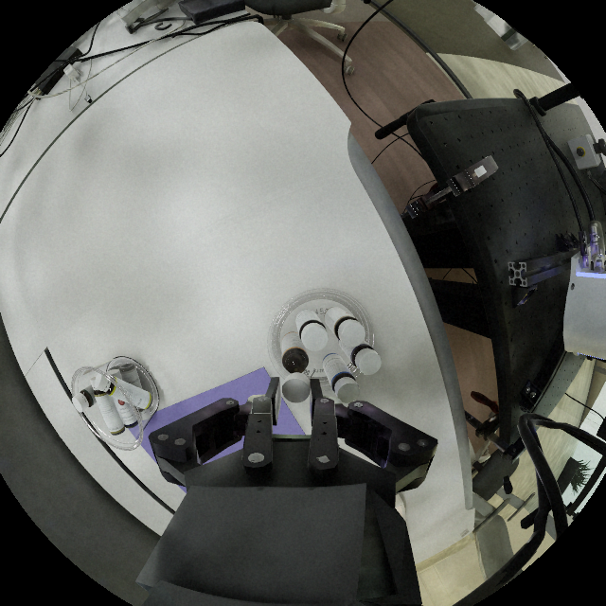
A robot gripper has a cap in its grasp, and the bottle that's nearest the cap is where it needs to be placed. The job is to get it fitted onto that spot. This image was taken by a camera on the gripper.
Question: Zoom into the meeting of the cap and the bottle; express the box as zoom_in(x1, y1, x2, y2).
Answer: zoom_in(250, 330, 350, 430)
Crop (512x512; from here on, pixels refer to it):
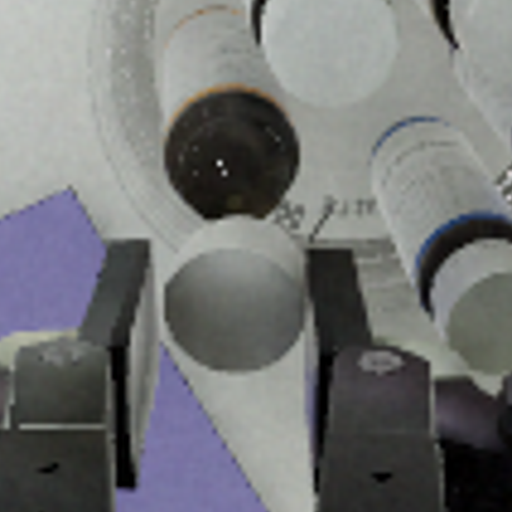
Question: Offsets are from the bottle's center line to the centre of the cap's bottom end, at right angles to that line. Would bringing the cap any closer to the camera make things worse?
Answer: No
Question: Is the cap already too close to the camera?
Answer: No
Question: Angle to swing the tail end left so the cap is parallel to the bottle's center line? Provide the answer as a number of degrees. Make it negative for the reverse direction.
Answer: -9
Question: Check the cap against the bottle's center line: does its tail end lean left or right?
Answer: left
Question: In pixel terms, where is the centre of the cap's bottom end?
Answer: (241, 276)
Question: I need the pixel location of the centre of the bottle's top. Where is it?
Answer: (235, 178)
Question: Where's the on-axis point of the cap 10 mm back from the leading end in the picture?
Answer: (235, 302)
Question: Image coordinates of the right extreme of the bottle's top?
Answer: (289, 171)
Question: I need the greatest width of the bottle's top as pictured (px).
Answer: 109 px
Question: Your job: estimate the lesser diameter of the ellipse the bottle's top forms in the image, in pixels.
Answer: 99 px
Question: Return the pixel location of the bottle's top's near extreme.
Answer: (228, 127)
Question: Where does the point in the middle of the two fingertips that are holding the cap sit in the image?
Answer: (234, 306)
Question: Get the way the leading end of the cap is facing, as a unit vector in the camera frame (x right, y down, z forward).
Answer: [0.08, -0.08, 0.99]
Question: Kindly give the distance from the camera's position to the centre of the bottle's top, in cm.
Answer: 20.6 cm
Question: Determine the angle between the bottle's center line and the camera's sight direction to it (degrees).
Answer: 23 degrees
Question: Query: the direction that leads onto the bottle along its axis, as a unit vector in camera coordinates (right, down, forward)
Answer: [-0.08, -0.14, 0.99]
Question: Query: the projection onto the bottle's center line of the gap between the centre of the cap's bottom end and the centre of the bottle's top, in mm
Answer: 15.6 mm
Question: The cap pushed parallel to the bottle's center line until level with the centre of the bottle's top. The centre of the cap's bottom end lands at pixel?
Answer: (236, 234)
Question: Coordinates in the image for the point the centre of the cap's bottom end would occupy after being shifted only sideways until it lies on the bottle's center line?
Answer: (240, 217)
